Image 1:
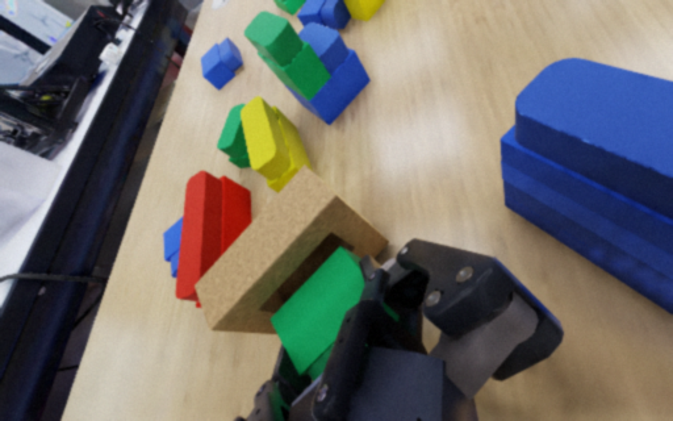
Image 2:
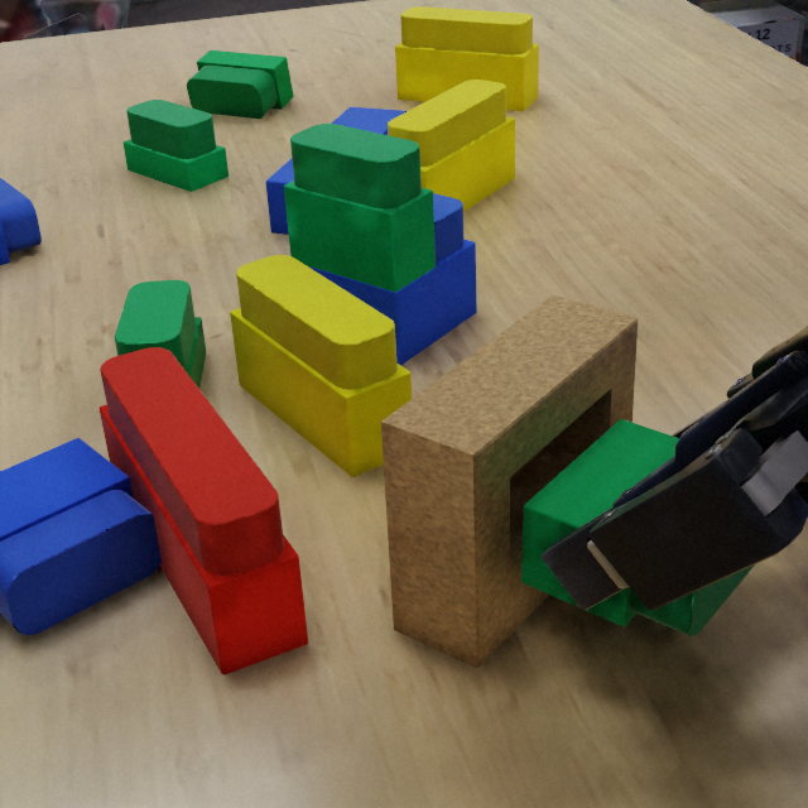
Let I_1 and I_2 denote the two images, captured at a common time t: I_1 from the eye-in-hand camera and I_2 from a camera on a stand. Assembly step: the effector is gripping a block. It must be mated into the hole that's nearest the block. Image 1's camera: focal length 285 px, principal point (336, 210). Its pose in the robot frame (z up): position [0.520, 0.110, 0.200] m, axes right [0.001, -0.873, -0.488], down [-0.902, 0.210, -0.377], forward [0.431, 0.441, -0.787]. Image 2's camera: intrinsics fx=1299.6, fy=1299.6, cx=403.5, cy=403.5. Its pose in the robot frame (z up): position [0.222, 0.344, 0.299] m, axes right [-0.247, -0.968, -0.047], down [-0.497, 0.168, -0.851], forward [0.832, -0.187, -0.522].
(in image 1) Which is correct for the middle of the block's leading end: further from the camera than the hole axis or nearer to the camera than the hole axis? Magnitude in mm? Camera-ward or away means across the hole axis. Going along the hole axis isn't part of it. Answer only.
further, 7.9 mm
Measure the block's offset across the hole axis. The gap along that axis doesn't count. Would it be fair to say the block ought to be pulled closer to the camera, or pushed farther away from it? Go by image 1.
pulled
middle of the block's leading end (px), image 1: (317, 287)
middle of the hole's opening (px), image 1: (309, 277)
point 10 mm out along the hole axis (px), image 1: (317, 288)
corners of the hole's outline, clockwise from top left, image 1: (330, 231), (355, 247), (290, 315), (257, 310)
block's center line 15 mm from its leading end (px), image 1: (330, 305)
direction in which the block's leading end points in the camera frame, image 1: [-0.55, -0.58, 0.60]
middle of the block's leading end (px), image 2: (572, 498)
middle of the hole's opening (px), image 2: (562, 471)
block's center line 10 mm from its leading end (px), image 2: (598, 508)
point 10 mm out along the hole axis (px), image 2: (588, 481)
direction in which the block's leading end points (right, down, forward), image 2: [-0.80, -0.30, 0.52]
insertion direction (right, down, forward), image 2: [-0.80, -0.28, 0.53]
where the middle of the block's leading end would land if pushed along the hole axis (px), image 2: (559, 493)
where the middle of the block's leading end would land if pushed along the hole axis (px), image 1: (313, 281)
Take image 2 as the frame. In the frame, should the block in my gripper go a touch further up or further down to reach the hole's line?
up
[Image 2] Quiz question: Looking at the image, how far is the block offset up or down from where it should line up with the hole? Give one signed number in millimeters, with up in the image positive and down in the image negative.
-7.1 mm
